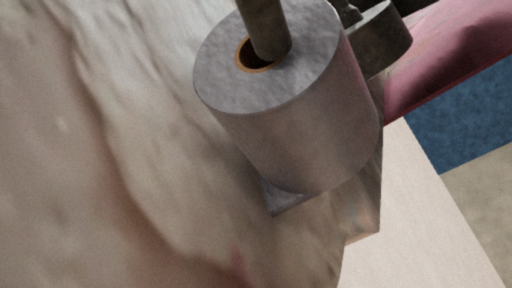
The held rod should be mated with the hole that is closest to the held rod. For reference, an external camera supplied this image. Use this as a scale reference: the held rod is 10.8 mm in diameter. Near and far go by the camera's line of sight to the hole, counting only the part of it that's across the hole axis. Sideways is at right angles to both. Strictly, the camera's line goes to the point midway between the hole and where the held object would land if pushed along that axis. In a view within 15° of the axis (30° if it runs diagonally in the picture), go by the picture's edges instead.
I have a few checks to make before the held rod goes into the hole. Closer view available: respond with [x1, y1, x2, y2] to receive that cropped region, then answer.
[220, 0, 370, 150]
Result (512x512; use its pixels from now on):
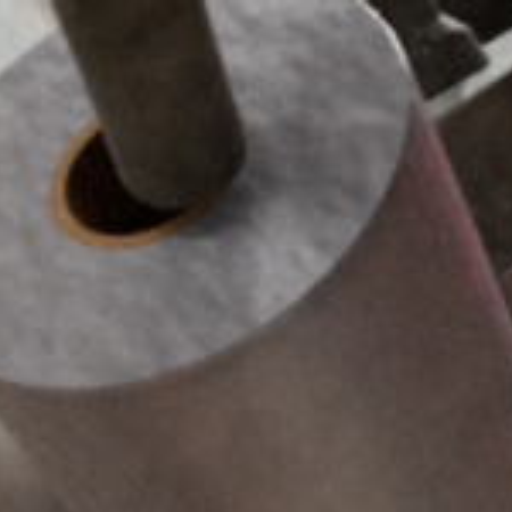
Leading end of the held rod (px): [184, 160]
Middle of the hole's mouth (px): [145, 165]
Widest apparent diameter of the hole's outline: 179 px
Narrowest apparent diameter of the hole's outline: 118 px
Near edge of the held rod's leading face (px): [209, 203]
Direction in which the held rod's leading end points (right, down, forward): [0.26, 0.51, 0.82]
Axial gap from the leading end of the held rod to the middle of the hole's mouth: 3.6 mm
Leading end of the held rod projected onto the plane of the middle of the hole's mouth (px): [200, 189]
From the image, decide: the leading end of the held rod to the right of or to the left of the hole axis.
Right
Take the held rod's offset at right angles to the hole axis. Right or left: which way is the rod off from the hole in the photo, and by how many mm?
Right, 3.1 mm
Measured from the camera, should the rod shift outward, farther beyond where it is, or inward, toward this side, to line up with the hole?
Outward
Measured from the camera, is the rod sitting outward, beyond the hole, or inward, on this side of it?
Inward
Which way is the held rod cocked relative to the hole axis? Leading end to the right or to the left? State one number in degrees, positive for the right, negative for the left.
-7
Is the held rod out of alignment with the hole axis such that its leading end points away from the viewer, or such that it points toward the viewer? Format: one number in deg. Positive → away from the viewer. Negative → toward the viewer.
5
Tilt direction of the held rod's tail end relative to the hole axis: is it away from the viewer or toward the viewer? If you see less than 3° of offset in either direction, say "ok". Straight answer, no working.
Toward
